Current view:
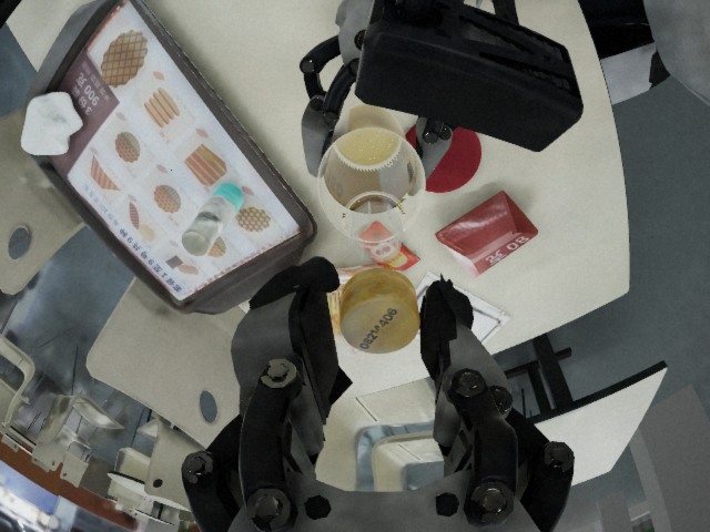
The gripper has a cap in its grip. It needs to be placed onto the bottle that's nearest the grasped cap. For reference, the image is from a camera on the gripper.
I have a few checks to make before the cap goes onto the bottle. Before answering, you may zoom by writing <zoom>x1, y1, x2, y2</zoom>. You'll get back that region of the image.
<zoom>300, 200, 460, 360</zoom>
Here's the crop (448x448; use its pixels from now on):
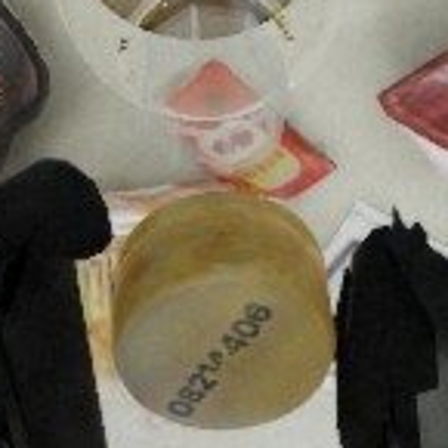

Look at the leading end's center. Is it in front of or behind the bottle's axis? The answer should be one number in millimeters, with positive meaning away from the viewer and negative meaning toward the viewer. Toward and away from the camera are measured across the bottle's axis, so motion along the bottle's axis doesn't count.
11.7
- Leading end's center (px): x=220, y=275
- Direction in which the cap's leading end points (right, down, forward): [0.02, -0.56, 0.83]
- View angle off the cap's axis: 39 degrees
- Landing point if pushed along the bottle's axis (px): x=215, y=173
